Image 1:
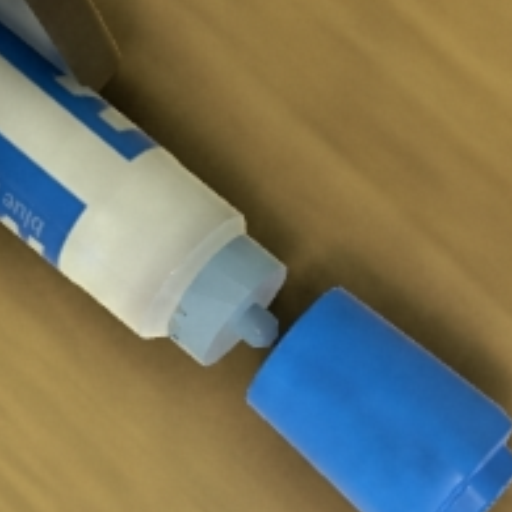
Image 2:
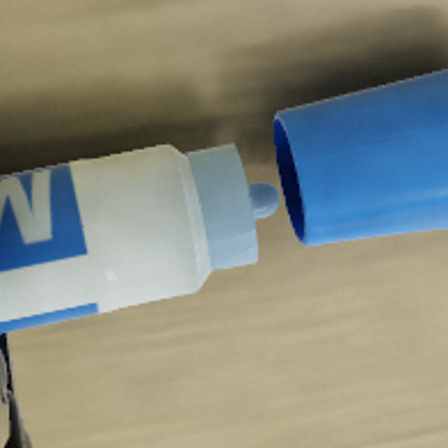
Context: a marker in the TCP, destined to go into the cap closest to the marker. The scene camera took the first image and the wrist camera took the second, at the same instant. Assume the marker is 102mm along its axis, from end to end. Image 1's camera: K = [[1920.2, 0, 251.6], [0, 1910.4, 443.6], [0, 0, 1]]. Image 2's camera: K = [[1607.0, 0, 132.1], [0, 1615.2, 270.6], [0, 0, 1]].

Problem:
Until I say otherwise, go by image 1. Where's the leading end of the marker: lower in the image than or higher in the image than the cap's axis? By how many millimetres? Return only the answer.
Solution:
Lower, 1.0 mm
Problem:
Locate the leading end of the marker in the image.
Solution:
[274, 341]
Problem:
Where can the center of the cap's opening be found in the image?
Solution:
[292, 343]
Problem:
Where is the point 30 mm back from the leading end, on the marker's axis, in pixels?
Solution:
[64, 166]
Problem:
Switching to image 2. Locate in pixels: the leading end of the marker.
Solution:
[279, 195]
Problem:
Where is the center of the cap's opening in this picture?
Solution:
[289, 179]
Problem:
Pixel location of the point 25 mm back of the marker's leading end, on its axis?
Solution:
[62, 239]
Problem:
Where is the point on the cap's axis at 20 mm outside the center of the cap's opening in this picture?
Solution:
[117, 215]
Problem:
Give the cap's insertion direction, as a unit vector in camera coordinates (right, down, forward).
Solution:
[0.98, -0.20, 0.04]
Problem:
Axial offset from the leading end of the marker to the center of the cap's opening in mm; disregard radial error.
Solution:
1.5 mm
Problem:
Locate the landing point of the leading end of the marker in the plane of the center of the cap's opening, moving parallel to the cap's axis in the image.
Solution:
[292, 193]
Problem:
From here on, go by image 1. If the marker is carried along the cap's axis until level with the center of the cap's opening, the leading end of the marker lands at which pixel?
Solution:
[285, 350]
